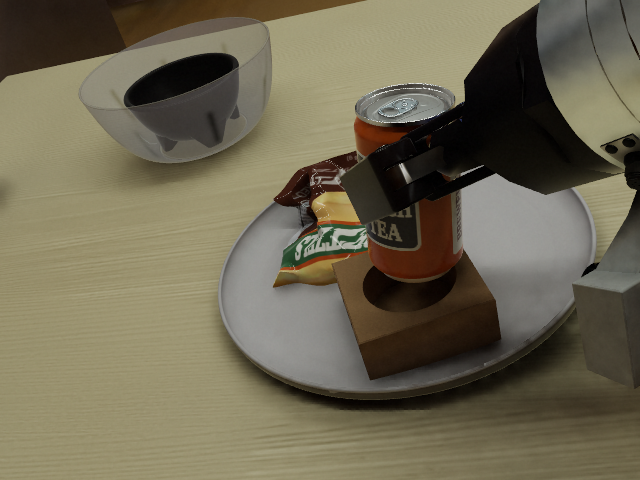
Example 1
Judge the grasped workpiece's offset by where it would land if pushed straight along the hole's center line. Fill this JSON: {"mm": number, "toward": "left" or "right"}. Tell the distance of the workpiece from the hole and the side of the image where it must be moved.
{"mm": 7.0, "toward": "left"}

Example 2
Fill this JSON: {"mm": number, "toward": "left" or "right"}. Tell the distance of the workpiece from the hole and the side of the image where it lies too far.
{"mm": 7.0, "toward": "right"}

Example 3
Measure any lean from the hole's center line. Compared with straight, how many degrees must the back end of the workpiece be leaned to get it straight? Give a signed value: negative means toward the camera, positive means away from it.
-3°

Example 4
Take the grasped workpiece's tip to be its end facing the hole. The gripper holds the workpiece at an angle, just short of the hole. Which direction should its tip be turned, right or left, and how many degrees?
Right, 7 degrees

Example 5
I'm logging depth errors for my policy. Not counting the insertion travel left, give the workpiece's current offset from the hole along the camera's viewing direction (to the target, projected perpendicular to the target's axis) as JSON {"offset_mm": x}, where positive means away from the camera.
{"offset_mm": 8.1}

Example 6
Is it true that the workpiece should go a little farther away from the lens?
No
